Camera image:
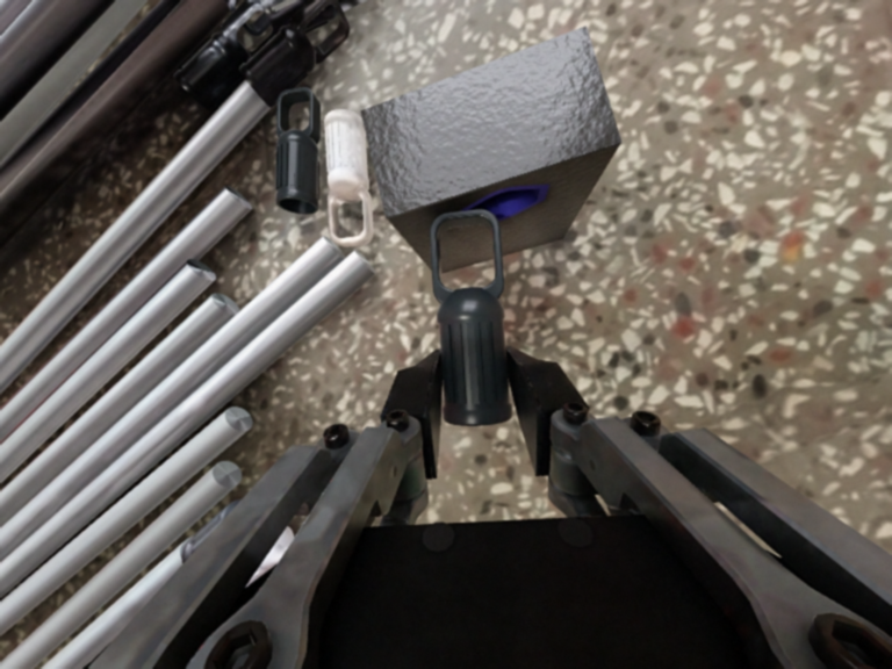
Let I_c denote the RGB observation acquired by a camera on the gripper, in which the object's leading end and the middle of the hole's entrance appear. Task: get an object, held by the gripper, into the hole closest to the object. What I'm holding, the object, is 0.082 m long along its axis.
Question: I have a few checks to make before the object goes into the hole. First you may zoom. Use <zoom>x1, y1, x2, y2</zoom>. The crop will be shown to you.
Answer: <zoom>310, 100, 670, 460</zoom>
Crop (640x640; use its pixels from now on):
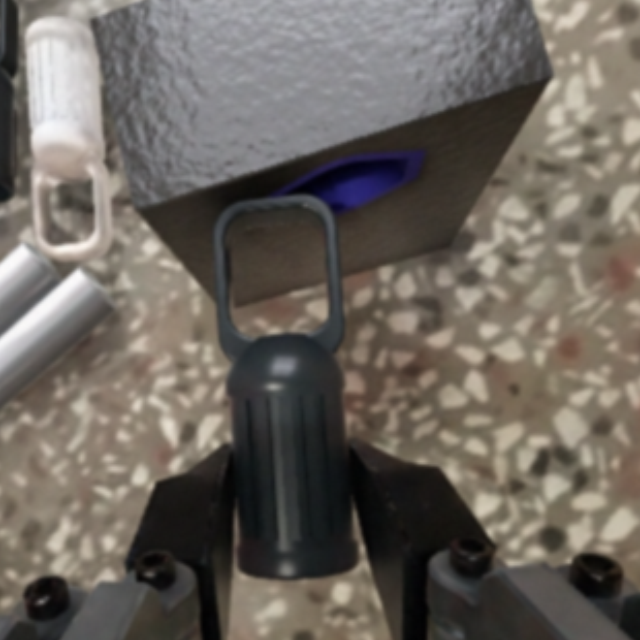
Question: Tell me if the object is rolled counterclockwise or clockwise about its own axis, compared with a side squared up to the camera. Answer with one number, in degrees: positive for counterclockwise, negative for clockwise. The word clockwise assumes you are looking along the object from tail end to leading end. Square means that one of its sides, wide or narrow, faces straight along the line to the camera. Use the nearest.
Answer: 2
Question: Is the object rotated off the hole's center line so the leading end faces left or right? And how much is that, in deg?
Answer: right, 10 deg
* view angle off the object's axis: 68 deg
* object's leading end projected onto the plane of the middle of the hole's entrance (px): [270, 194]
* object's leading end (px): [272, 205]
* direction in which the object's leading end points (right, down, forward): [-0.07, -1.00, 0.04]
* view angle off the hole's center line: 67 deg
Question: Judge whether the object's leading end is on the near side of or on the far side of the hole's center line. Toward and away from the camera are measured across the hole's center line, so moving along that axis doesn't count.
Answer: near side
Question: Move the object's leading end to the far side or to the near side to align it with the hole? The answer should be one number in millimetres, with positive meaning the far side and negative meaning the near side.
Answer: 9.7
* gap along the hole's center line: 2.5 mm
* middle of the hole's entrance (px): [339, 189]
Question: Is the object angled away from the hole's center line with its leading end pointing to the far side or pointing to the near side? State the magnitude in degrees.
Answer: 0 deg
